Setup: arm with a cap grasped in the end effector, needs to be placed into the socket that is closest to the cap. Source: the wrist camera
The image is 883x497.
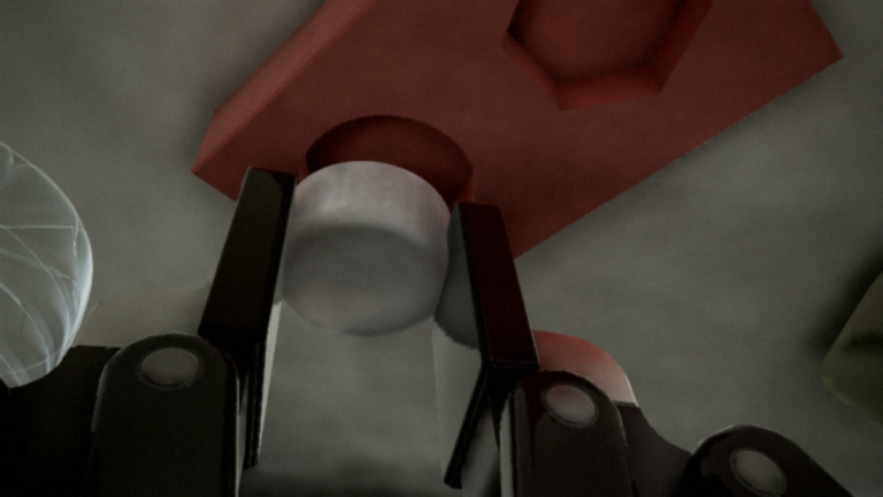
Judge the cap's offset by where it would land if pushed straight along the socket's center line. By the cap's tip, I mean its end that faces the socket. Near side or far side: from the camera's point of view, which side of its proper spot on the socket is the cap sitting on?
Far side

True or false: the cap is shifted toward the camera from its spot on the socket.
False

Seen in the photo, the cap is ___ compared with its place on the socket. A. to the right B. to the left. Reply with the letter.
B

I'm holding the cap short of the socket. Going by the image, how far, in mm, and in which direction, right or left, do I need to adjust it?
2.5 mm, right

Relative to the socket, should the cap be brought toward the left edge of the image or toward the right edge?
It should be brought toward the right edge.
